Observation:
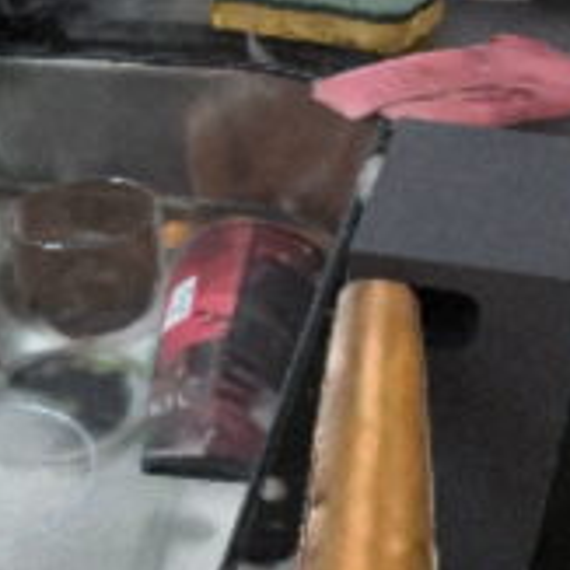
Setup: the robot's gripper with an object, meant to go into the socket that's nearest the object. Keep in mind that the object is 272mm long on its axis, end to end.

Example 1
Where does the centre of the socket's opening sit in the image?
(428, 318)
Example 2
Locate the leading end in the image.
(377, 302)
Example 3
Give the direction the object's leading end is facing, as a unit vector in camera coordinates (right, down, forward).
[0.02, -0.58, 0.82]
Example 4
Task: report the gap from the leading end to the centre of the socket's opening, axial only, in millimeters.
1
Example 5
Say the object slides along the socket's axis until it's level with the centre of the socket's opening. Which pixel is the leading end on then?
(379, 298)
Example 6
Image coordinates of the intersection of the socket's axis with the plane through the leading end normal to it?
(427, 322)
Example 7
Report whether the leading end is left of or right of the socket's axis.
left
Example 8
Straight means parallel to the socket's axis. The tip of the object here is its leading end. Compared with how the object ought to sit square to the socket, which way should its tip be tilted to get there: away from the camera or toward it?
Away from the camera
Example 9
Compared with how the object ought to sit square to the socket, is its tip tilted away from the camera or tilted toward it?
Toward it
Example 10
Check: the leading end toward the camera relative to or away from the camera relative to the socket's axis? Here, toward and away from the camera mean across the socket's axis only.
toward
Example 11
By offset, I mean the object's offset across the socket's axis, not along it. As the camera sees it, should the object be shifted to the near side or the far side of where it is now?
the far side
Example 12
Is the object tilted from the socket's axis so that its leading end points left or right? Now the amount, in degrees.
8° left
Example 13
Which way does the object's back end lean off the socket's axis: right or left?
right
